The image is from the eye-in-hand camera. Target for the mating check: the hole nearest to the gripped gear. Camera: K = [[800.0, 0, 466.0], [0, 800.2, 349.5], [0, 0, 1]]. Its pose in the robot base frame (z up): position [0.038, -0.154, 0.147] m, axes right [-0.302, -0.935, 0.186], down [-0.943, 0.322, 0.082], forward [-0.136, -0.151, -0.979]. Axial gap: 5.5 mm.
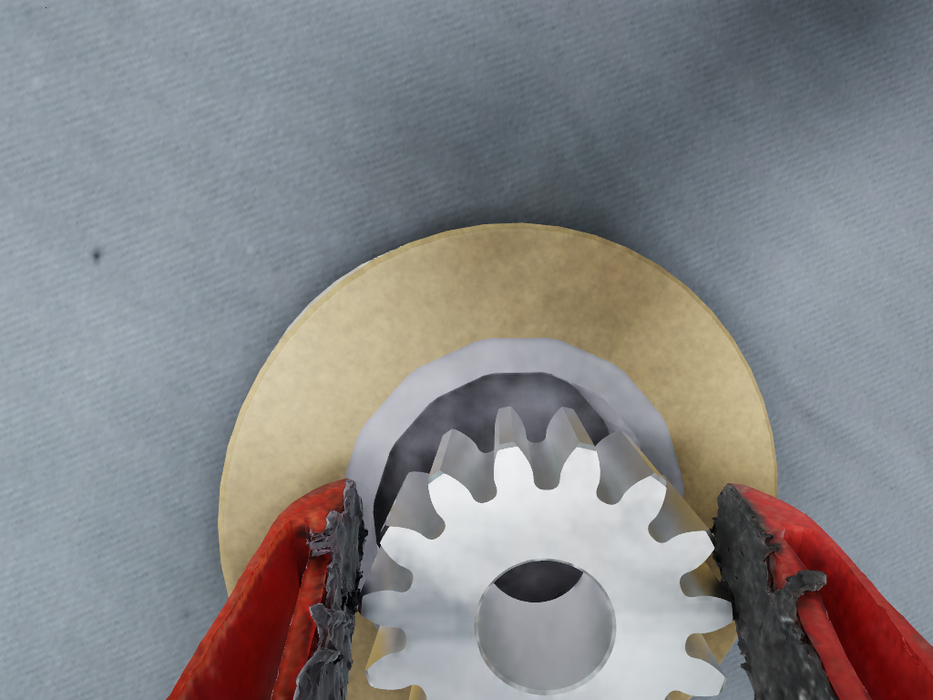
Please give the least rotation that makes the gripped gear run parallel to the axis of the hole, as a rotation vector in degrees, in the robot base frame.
[12, -4, 0]

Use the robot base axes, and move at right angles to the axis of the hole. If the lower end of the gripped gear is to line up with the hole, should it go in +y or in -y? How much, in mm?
-y, 0.1 mm

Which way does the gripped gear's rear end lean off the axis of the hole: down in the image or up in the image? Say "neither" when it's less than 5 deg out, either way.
neither

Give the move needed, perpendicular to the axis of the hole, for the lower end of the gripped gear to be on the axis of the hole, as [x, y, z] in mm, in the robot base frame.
[4.0, -0.1, 0.0]

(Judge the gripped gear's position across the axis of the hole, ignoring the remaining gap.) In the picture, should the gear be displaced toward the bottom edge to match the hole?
No

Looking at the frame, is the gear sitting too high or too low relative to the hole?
Too low

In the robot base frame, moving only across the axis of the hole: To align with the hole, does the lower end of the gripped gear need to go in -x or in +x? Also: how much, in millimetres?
+x, 4.0 mm

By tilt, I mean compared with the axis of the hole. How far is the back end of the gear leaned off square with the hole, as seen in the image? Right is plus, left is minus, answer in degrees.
-13°
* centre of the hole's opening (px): [517, 513]
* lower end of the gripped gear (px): [534, 550]
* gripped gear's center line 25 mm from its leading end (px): [544, 625]
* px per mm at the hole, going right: 6.5
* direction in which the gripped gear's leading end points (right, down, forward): [0.04, -0.09, 1.00]
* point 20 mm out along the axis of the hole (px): [557, 559]
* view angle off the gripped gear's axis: 19 deg
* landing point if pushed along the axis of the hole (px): [524, 538]
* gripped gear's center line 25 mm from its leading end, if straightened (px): [594, 622]
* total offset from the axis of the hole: 4.0 mm
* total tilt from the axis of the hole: 13 deg
